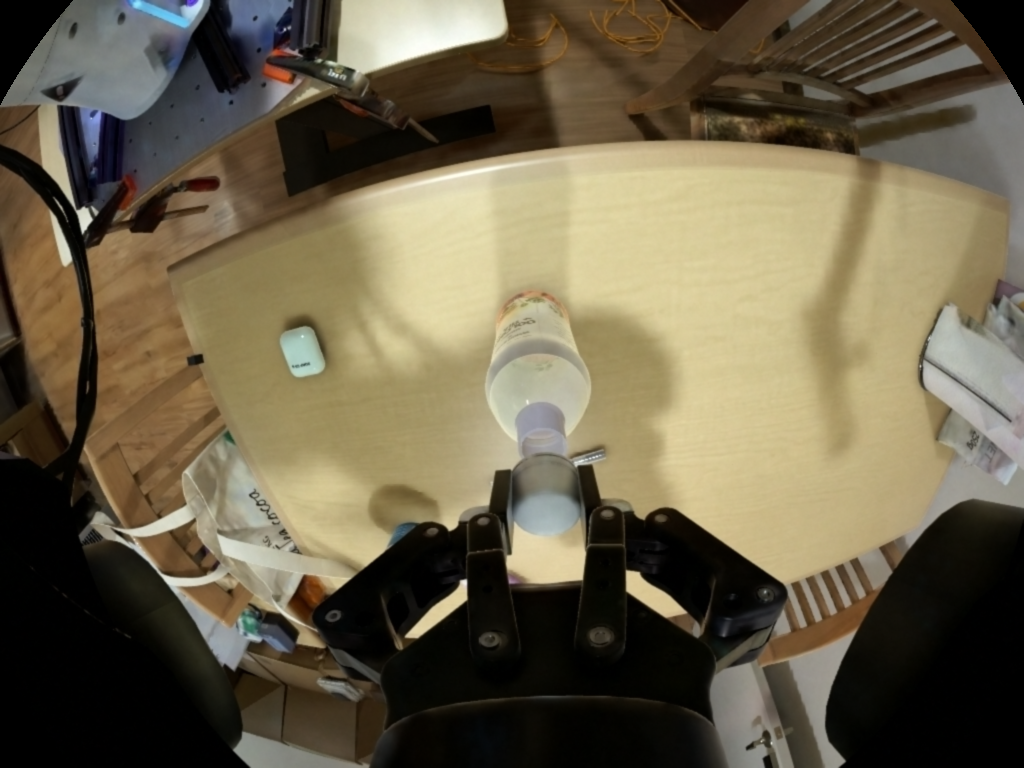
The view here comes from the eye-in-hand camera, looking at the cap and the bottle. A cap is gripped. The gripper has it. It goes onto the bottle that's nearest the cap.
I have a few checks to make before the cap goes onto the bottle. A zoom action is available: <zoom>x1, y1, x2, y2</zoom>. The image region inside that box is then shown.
<zoom>480, 410, 610, 540</zoom>
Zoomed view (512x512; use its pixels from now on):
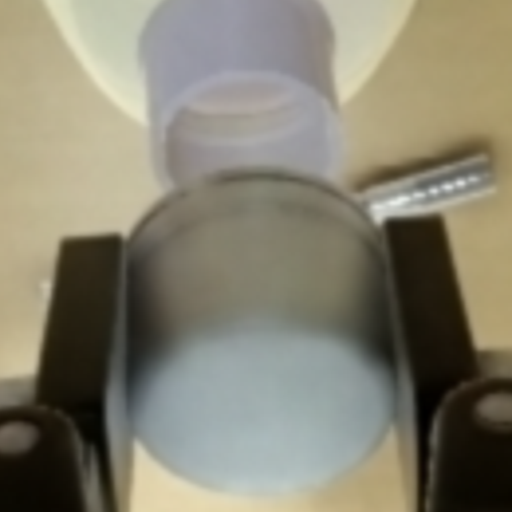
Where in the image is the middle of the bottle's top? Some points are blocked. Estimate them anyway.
[248, 151]
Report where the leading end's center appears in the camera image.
[252, 266]
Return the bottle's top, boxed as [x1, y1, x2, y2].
[150, 69, 345, 227]
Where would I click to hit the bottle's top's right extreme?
[347, 143]
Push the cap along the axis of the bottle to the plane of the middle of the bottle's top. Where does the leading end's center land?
[245, 172]
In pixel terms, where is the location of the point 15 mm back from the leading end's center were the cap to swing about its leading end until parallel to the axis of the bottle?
[258, 353]
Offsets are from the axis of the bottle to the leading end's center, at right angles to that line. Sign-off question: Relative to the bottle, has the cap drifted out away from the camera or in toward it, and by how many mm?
Out away from the camera, 3.2 mm
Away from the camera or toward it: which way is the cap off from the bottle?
away
